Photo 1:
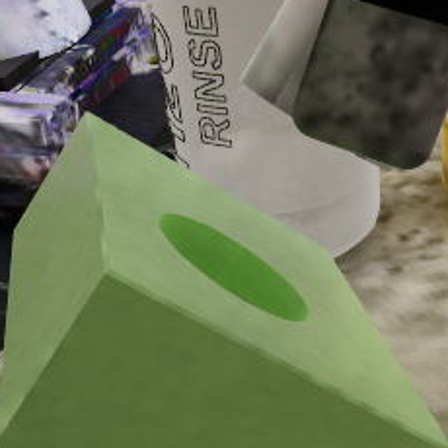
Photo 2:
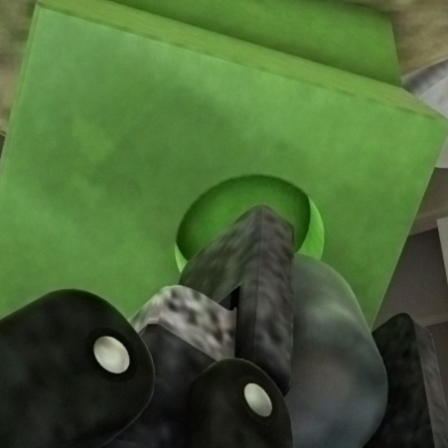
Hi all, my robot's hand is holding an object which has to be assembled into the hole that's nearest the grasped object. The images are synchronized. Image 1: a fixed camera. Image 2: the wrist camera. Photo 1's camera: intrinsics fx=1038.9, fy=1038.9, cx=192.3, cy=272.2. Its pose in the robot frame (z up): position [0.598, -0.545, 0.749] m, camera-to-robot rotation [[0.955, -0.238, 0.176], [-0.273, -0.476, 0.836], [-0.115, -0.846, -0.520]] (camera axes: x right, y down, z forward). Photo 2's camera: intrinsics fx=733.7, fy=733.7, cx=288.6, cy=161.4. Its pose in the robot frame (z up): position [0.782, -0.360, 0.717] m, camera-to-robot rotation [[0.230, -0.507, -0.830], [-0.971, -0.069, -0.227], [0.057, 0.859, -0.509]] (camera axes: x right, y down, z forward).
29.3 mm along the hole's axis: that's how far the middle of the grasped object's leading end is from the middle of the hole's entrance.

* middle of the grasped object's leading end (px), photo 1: (316, 125)
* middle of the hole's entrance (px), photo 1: (234, 265)
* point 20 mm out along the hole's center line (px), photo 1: (296, 175)
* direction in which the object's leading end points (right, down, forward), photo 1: [-0.50, 0.83, 0.24]
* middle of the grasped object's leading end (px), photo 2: (276, 328)
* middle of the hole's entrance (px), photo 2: (251, 244)
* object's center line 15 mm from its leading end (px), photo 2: (287, 379)
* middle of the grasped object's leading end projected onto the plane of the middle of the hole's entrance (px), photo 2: (252, 256)
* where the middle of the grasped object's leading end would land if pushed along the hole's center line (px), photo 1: (223, 261)
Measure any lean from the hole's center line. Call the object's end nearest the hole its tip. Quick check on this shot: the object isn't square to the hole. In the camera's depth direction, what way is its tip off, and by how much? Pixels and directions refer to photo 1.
Toward the camera, 2°
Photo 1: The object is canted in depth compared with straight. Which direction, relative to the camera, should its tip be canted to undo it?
Away from the camera
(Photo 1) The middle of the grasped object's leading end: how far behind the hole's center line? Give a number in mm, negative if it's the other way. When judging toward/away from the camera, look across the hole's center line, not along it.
-2.0
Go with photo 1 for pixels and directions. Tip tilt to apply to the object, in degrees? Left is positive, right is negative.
+3°
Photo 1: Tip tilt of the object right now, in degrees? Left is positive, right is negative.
-3°
